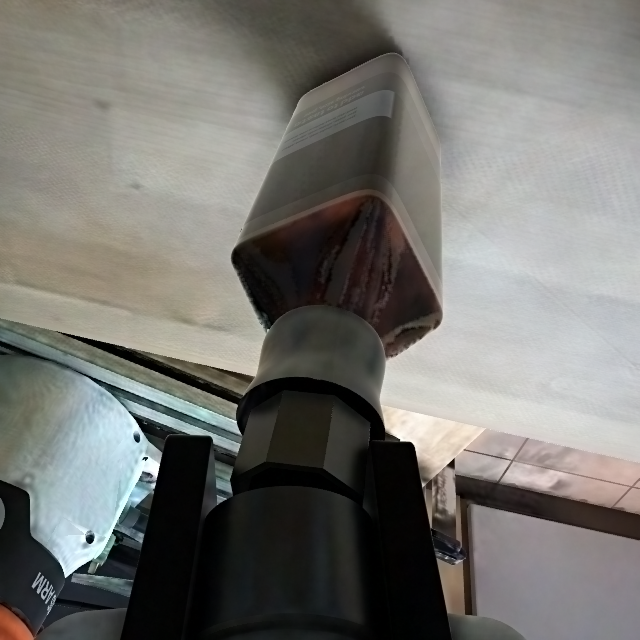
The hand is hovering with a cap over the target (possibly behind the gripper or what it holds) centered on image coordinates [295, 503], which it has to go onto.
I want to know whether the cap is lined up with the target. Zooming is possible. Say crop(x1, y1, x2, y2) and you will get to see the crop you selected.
crop(120, 330, 430, 640)
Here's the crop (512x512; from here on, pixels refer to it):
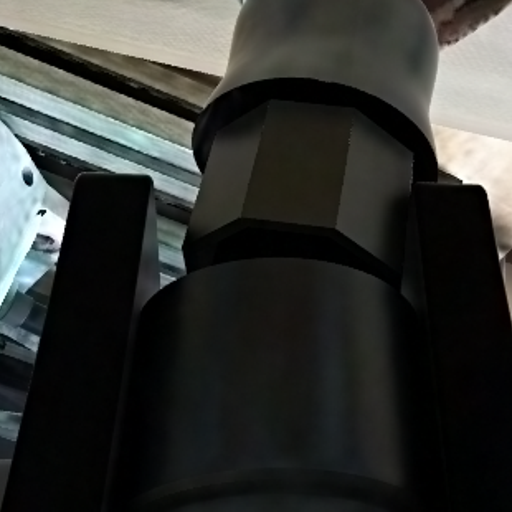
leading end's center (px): (279, 337)
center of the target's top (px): (290, 286)
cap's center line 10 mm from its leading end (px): (277, 445)
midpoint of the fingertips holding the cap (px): (283, 234)
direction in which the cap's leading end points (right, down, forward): [-0.02, -0.66, 0.75]
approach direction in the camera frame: [0.15, -0.66, 0.74]
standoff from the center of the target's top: 4.1 mm
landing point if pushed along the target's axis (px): (287, 298)
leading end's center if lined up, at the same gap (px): (282, 325)

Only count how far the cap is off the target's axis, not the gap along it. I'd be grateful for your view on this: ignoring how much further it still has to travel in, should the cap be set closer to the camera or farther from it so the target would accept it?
closer

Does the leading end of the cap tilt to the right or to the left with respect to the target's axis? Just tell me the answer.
left

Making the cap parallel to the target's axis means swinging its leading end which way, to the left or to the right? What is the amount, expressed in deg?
10° right

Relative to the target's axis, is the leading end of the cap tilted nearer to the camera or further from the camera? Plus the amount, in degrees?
1° further
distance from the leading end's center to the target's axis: 2.3 mm
